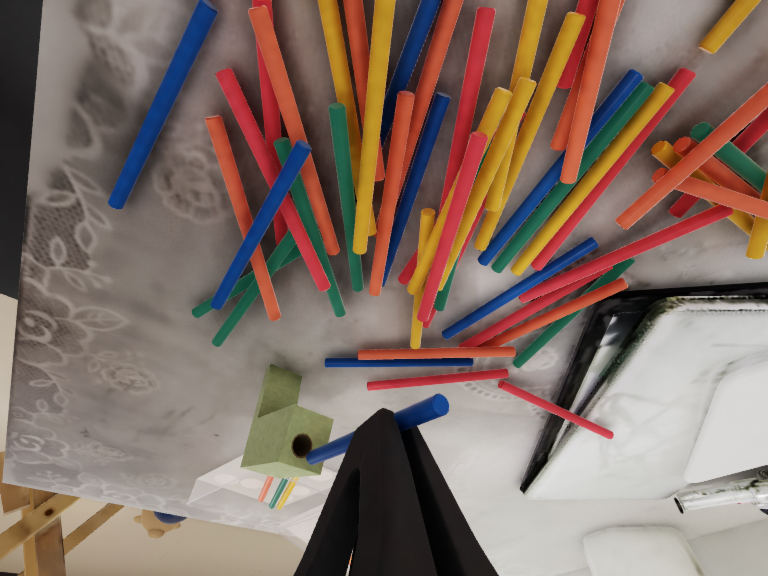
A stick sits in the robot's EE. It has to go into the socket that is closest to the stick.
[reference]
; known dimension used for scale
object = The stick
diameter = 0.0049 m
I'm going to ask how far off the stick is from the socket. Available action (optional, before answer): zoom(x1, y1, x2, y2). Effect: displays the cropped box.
zoom(260, 410, 360, 510)
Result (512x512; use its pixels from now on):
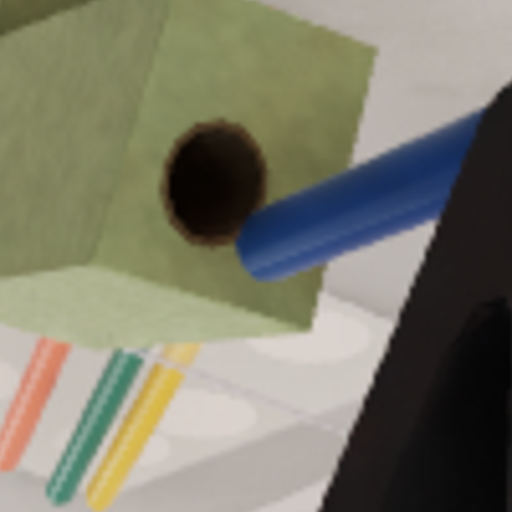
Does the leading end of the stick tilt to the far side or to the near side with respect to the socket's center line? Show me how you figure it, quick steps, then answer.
If it were straight, the stick would be seen about 28° from end-on
It's seen about 23° from end-on
Its tail end leans 28 - 23 = 5° to the near side, so its leading end points to the far side
Answer: Far side
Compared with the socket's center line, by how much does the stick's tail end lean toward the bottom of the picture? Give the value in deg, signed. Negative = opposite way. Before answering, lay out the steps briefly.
Leading end at x=267, y=245
20 mm back along its center line: x=388, y=194
If it were straight, that would be at x=419, y=221
The difference has a component of 32.7 px toward the top of the picture
At about 17.06 px/mm, that's 32.7 / 17.06 = 1.9 mm
Its tail end leans asin(1.9 / 20) = 5° that way, so its leading end points toward the bottom of the picture
Answer: -5
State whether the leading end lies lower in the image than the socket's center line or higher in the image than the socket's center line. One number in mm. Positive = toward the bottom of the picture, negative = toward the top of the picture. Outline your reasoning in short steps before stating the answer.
Leading end at x=267, y=245, socket at x=215, y=183
Gap along the axis ≈ 6.4 mm
Pushed straight in, it lands at x=225, y=251
Its miss has a component of 69.4 px toward the bottom of the picture
Scale that way ≈ 14.75 px/mm
Offset = 69.4 / 14.75 = 4.7 mm
Answer: 4.7
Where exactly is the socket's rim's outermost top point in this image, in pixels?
x=210, y=128
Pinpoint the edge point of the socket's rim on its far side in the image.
x=261, y=175
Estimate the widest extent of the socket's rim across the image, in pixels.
111 px
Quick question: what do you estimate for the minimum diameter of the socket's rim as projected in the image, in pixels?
91 px
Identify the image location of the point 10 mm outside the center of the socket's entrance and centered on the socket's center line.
x=281, y=169
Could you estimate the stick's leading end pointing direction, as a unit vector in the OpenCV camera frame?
[-0.52, 0.48, 0.71]
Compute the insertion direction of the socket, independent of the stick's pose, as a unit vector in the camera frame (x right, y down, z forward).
[-0.61, 0.38, 0.69]
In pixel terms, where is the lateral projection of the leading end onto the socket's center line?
x=256, y=174
